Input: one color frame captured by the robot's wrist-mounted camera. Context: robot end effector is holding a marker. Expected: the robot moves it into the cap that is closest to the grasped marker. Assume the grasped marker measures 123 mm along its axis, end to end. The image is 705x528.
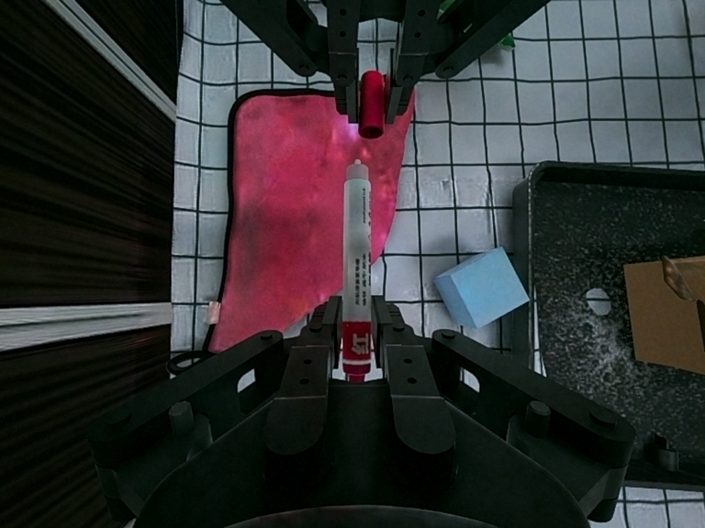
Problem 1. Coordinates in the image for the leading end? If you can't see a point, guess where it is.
(357, 159)
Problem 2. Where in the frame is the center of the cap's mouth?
(371, 132)
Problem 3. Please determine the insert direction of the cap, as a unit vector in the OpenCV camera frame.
[0.02, -1.00, 0.09]
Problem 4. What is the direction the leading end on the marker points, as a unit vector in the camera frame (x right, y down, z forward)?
[0.01, -0.98, 0.17]
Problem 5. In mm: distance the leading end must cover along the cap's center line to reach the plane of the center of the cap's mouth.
21 mm
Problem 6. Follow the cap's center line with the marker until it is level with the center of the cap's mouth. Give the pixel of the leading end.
(358, 124)
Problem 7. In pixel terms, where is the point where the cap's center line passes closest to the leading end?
(370, 166)
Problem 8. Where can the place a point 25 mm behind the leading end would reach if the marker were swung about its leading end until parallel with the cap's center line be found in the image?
(356, 201)
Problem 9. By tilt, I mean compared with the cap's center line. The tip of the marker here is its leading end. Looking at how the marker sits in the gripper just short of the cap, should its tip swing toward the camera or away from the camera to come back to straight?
Its tip should swing 5.0° toward the camera.
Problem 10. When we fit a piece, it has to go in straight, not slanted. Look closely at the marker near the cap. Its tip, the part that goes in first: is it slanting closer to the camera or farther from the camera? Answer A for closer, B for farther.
B
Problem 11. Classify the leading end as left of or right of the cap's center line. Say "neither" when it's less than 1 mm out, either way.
Left
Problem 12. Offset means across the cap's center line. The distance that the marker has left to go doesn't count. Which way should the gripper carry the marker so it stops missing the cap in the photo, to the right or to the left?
It should carry it to the right.
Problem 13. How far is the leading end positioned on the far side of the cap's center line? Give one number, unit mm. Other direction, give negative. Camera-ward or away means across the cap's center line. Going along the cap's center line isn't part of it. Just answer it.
-9
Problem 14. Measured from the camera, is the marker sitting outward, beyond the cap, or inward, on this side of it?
Inward
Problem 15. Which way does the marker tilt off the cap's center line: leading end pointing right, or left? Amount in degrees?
1.0 degrees left
